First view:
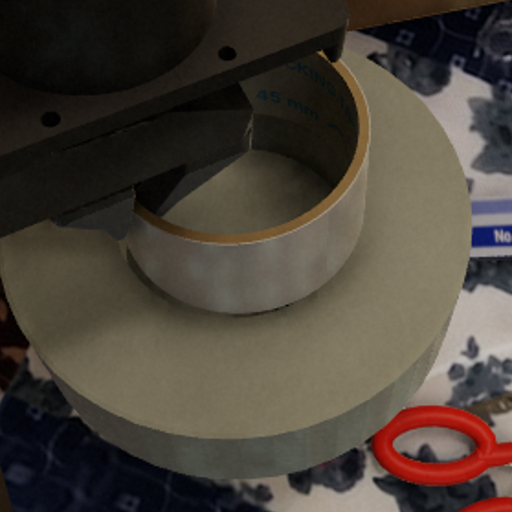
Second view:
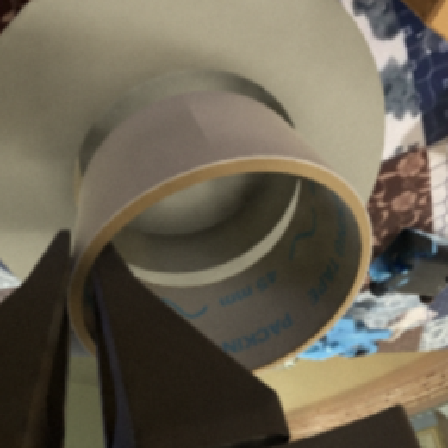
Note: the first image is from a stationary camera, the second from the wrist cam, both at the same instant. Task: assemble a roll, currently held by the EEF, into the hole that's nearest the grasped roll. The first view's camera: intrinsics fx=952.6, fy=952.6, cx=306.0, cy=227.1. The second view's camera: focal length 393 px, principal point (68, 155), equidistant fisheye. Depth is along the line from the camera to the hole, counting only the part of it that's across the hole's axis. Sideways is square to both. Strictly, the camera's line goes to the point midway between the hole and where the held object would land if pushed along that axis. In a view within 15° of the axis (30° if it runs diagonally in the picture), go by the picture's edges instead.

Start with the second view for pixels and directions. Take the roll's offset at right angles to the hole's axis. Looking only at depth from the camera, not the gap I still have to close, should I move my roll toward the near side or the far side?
Toward the near side.
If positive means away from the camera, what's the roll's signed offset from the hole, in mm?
+4.2 mm
